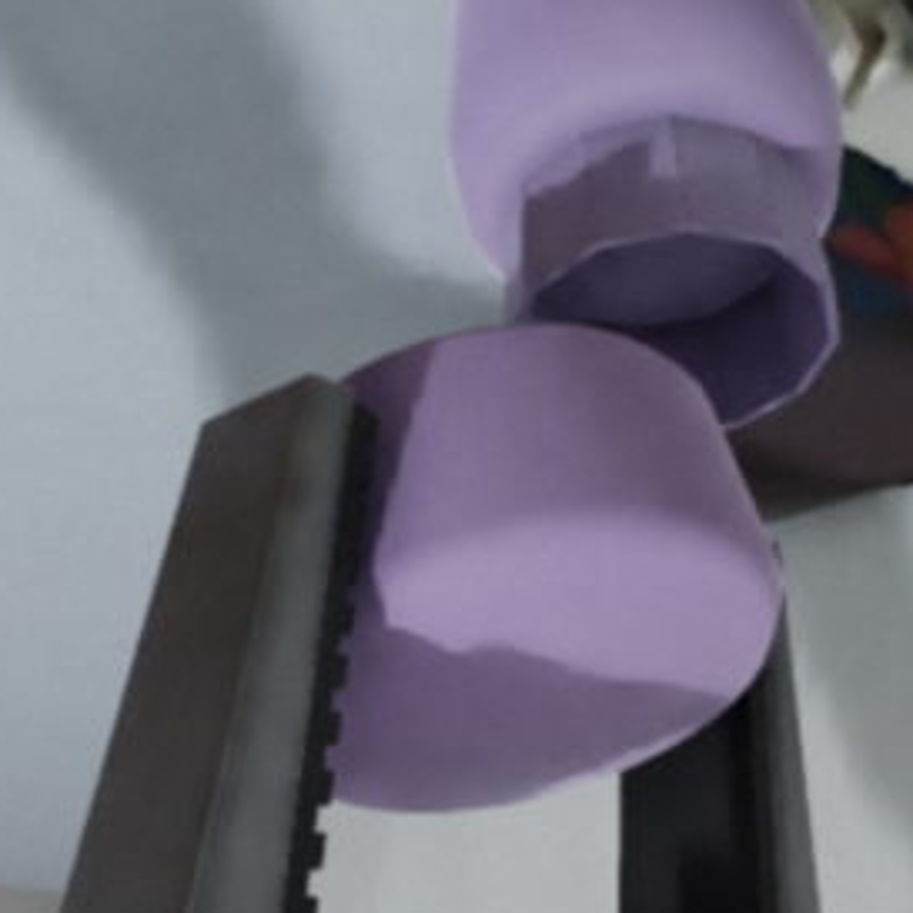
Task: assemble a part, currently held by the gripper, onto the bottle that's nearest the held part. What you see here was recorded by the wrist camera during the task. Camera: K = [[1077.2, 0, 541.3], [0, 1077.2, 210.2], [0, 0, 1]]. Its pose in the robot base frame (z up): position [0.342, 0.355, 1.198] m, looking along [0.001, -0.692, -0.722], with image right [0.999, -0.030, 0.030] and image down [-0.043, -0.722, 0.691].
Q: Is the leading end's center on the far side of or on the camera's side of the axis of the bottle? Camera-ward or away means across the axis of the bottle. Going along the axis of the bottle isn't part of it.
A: Camera's side
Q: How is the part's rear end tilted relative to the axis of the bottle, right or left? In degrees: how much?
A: Right, 11°
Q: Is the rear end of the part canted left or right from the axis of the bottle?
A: Right
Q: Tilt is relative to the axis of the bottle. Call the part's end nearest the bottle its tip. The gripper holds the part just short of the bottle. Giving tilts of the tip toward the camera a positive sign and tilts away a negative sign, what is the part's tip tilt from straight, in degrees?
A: -2°
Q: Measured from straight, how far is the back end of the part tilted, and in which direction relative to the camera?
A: 2°, toward the camera
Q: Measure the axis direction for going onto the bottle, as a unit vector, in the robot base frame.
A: [0.00, 0.00, -1.00]
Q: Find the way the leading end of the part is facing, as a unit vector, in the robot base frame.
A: [-0.19, -0.04, -0.98]
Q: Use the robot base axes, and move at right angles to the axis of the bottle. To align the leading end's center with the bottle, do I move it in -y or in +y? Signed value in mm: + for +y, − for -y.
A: -13.5
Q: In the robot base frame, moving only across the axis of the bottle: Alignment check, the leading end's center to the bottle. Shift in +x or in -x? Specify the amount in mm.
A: +x, 26.4 mm
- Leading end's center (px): (487, 481)
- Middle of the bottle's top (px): (672, 344)
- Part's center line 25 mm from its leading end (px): (531, 684)
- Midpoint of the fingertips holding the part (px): (523, 460)
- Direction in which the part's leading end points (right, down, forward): [-0.22, -0.64, 0.73]
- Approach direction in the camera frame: [-0.03, -0.69, 0.72]
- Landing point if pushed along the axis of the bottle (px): (488, 290)
